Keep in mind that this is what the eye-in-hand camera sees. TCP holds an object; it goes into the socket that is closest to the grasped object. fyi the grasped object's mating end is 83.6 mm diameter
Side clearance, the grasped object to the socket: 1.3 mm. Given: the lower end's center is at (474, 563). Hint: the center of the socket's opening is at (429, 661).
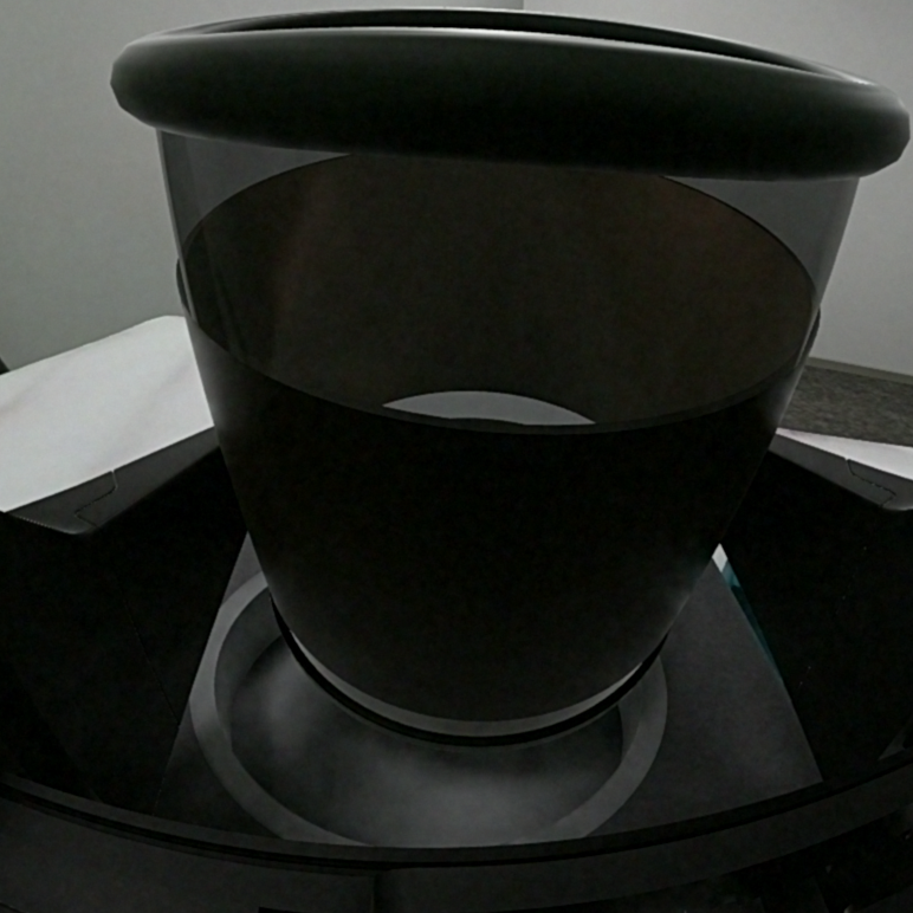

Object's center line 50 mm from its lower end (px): (492, 366)
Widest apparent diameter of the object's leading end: 397 px
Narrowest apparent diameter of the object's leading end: 319 px
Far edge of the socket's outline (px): (441, 539)
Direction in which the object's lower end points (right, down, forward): [-0.02, 0.84, 0.54]
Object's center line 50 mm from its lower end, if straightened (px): (491, 330)
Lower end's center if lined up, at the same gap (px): (431, 609)
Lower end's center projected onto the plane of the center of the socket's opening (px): (470, 615)

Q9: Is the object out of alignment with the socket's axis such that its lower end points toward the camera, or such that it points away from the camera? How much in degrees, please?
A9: Away, 15 degrees

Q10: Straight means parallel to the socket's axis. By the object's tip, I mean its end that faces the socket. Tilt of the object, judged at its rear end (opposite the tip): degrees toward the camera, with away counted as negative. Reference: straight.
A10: 15°

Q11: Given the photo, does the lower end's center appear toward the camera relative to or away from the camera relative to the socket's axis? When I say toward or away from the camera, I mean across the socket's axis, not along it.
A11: Away

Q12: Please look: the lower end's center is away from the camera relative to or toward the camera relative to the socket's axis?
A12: Away

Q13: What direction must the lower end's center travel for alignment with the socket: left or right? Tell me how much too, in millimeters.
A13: Left, 7.9 mm

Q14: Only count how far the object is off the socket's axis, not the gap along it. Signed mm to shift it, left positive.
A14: 7.9 mm
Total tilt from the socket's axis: 15 degrees
